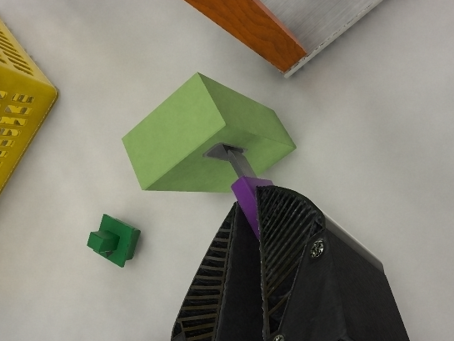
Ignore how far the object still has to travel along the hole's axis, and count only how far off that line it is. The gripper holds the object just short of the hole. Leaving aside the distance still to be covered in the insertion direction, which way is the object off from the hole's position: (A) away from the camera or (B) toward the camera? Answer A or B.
B
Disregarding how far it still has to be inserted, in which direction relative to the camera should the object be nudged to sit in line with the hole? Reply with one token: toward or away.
away
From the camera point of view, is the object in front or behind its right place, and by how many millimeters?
In front, 4 mm
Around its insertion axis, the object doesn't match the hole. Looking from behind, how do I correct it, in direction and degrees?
Clockwise by 3°
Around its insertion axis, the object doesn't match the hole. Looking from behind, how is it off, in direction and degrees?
Counter-clockwise by 3°
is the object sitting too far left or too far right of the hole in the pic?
too far right
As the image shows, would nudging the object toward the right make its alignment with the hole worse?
Yes
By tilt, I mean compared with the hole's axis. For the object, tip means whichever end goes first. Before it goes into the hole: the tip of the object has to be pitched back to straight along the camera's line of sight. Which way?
Toward the lens
